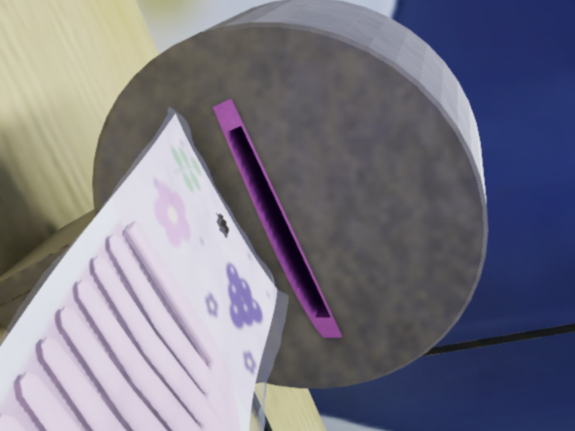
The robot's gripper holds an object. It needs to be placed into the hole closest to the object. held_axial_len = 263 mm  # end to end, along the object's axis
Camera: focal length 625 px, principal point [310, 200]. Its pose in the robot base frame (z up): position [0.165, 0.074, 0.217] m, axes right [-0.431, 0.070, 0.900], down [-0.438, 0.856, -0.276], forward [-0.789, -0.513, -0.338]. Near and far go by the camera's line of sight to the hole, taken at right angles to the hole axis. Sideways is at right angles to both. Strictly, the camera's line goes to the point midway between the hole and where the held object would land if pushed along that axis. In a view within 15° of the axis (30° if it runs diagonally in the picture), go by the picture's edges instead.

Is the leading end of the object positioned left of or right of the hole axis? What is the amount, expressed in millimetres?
left, 14.8 mm

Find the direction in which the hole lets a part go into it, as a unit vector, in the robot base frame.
[-0.61, -0.79, 0.00]

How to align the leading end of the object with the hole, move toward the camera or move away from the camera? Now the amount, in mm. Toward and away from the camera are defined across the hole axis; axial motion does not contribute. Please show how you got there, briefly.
Leading end at [231, 206], hole at [278, 229]
Gap along the axis ≈ 13.7 mm
Pushed straight in, it lands at [246, 186]
Its miss has a component of 19.2 px toward the camera
Scale that way ≈ 2.92 px/mm
Offset = 19.2 / 2.92 = 6.6 mm
=> away, 6.6 mm

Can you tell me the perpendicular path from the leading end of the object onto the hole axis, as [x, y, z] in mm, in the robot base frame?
[-12.6, 9.7, 3.3]

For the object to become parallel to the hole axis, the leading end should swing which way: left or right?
right

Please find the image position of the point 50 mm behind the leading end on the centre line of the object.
[196, 319]

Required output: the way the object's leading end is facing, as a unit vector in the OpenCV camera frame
[0.03, -0.45, 0.89]

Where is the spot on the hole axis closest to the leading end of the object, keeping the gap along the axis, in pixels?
[265, 252]

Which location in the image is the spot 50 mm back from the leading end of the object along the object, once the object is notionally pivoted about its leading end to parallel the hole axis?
[153, 309]
